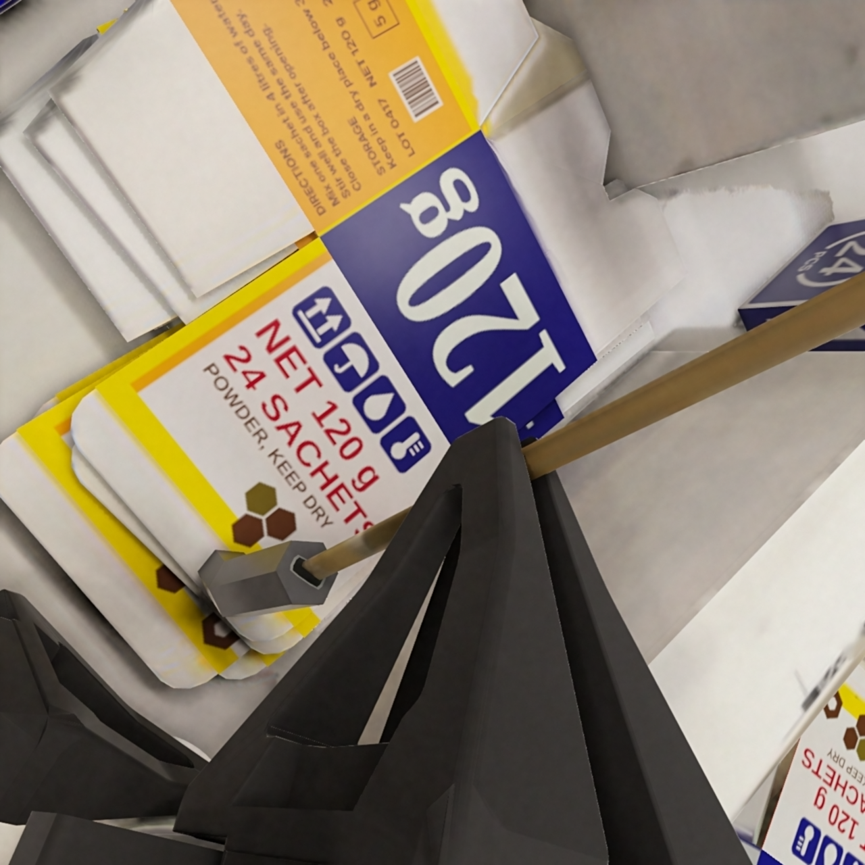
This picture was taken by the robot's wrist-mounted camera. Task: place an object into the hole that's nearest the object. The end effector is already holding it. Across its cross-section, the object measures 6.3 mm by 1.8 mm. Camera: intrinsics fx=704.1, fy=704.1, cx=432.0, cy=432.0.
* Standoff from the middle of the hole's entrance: 1.1 mm

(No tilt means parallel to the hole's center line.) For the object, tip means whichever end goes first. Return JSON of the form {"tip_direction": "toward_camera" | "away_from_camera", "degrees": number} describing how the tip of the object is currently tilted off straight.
{"tip_direction": "toward_camera", "degrees": 2}
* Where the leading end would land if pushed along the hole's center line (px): [310, 571]
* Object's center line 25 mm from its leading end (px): [371, 541]
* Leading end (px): [312, 570]
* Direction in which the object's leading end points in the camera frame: [-0.63, 0.39, 0.67]

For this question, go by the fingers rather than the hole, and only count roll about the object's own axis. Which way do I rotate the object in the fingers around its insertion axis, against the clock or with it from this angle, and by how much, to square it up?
Against the clock, 14°
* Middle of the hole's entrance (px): [308, 572]
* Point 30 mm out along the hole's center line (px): [380, 555]

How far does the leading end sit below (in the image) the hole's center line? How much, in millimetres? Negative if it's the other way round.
-0.1
